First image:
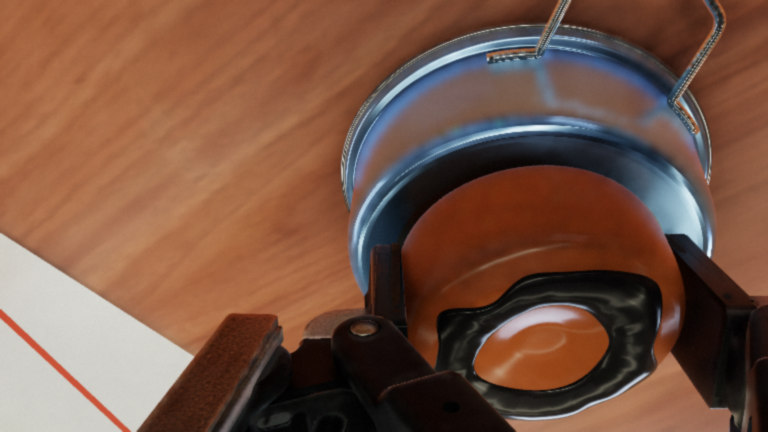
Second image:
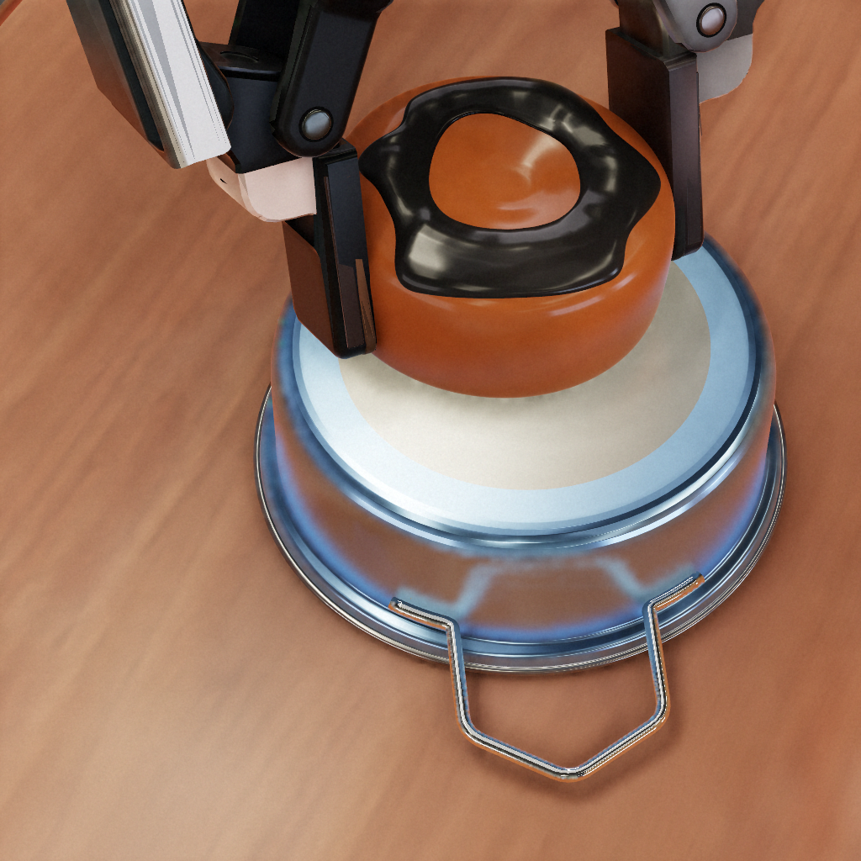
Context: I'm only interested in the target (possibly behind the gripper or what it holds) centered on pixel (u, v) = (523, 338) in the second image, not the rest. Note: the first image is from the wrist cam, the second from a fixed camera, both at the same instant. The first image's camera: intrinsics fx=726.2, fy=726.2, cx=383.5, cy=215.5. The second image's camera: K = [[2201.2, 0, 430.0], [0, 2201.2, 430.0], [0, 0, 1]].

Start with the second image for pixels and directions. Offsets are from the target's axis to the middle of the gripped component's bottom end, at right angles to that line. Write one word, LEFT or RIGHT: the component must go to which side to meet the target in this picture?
RIGHT

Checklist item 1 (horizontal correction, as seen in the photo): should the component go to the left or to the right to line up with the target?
Right

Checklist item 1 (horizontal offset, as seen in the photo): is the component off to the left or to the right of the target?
Left

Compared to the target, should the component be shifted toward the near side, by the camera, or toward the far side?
Toward the near side, 7.8 mm.

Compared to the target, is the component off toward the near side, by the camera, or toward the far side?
Toward the far side, 7.8 mm.

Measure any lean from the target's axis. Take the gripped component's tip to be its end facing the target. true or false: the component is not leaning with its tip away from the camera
true

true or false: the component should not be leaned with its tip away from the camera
false

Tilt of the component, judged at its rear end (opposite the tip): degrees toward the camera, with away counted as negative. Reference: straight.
-4°

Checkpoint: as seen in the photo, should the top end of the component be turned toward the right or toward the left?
left

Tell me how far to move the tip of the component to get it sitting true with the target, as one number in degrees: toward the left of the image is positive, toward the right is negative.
-4°

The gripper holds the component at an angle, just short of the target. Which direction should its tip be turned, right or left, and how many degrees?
Right, 4 degrees
